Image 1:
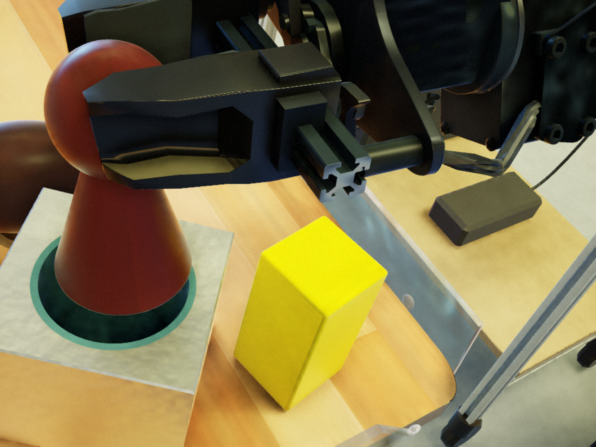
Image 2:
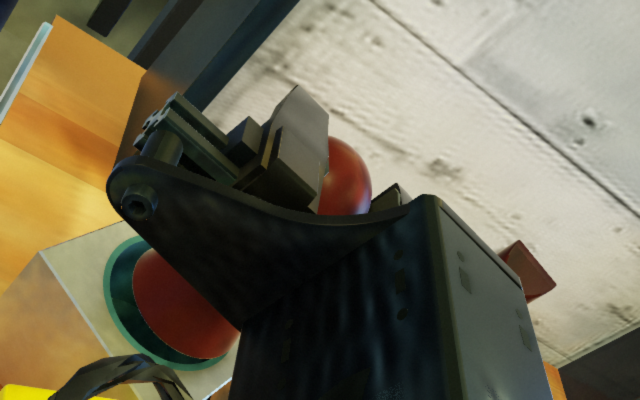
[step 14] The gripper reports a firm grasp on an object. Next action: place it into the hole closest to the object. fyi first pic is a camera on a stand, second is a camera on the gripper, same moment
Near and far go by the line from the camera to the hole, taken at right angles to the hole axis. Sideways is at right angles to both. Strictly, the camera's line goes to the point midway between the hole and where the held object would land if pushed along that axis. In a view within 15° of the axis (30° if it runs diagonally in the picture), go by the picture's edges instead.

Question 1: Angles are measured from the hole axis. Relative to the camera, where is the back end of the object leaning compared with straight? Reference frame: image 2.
Away from the camera
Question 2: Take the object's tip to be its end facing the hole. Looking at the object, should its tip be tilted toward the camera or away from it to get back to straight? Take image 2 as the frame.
away
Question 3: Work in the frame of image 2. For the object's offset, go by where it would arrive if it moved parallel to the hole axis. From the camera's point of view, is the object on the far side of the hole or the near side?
The near side
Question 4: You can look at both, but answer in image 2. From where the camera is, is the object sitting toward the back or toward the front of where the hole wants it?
front
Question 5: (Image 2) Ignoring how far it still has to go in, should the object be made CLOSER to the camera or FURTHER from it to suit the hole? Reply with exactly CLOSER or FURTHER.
FURTHER
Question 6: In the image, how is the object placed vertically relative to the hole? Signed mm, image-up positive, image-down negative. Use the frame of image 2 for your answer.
-3.1 mm
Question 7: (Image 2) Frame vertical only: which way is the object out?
Toward the bottom
